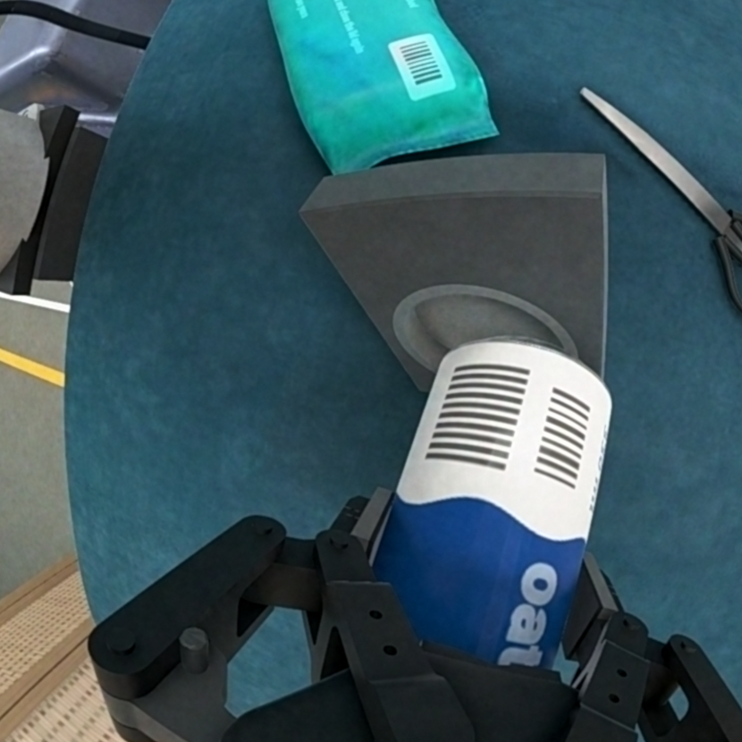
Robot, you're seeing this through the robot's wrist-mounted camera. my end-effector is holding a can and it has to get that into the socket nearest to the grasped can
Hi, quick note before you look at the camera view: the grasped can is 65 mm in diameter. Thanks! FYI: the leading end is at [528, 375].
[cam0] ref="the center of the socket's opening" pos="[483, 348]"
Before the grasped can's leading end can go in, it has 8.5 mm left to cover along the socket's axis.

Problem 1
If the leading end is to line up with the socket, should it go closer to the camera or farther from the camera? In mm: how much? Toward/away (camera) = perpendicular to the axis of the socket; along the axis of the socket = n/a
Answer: Farther, 4.1 mm
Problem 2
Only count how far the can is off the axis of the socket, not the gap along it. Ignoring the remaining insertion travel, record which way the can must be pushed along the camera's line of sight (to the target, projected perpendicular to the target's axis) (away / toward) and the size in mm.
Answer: Away, 4.1 mm
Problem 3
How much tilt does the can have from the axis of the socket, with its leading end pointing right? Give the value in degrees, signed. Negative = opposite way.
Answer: 0.7
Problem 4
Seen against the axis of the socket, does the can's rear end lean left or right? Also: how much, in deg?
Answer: Left, 0.7 degrees
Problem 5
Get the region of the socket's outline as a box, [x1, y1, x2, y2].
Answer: [404, 294, 566, 390]
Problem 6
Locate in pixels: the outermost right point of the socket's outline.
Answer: [563, 370]
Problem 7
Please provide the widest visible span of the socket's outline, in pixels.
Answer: 167 px
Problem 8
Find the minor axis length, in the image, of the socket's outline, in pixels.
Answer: 88 px
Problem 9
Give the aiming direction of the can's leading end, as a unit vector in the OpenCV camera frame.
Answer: [0.29, -0.89, 0.34]
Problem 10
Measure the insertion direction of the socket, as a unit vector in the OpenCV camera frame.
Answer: [0.28, -0.90, 0.34]
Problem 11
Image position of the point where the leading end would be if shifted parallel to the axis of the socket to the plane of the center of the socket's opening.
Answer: [532, 356]
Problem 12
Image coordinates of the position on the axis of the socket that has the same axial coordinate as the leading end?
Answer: [478, 366]
